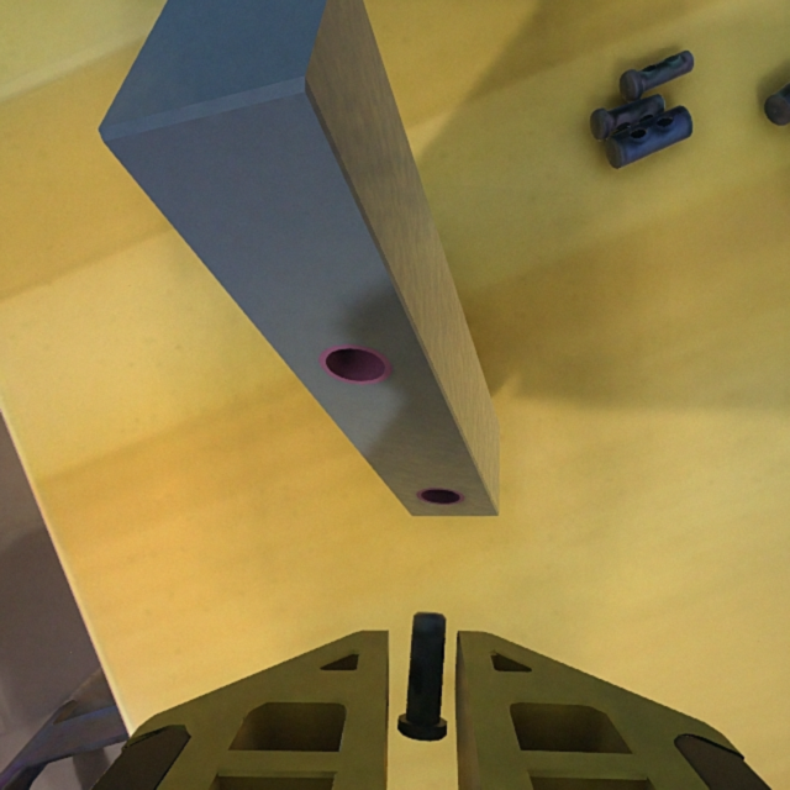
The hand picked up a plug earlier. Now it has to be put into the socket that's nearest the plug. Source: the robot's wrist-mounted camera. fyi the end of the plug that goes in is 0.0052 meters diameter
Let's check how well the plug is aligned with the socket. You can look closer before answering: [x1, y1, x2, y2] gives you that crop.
[280, 430, 640, 790]
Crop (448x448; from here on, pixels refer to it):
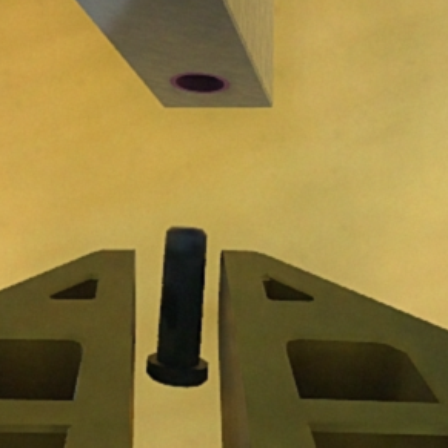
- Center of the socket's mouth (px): (199, 83)
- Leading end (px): (186, 227)
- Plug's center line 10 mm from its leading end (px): (180, 315)
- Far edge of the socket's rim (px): (199, 91)
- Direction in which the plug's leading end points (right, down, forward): [0.09, -0.96, 0.26]
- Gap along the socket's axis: 17.3 mm
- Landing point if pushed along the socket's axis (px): (195, 94)

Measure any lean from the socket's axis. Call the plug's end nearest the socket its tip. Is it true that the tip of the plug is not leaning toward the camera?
No

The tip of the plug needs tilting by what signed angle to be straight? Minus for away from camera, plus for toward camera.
-14.4°

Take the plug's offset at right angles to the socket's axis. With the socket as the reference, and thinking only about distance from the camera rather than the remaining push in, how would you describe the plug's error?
Further from the camera than the target

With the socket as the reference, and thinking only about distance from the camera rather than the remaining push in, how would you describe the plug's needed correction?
Closer to the camera
